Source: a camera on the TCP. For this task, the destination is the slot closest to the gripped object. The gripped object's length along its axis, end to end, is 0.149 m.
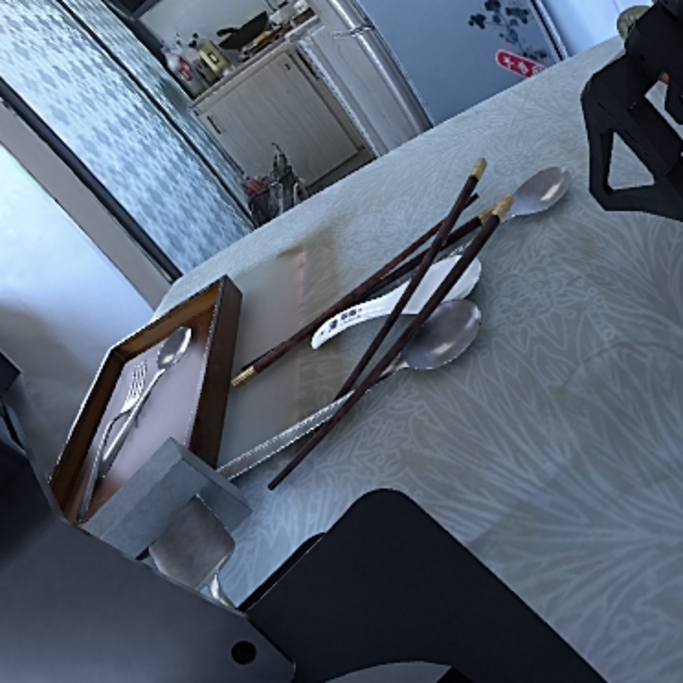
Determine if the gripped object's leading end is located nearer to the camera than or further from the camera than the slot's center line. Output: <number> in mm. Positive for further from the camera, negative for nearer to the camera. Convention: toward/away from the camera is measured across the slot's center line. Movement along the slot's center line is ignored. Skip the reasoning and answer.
-13.5
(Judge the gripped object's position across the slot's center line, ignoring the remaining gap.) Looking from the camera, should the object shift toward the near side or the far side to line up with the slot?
Far side
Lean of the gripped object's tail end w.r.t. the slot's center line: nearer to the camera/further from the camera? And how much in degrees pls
nearer, 2.6°
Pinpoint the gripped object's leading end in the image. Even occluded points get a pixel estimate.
[172, 521]
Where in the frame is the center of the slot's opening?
[161, 539]
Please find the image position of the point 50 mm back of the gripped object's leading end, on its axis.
[212, 576]
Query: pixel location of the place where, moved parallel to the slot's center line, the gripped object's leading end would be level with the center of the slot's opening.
[169, 515]
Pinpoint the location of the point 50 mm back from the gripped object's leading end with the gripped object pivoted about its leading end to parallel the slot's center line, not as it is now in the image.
[199, 586]
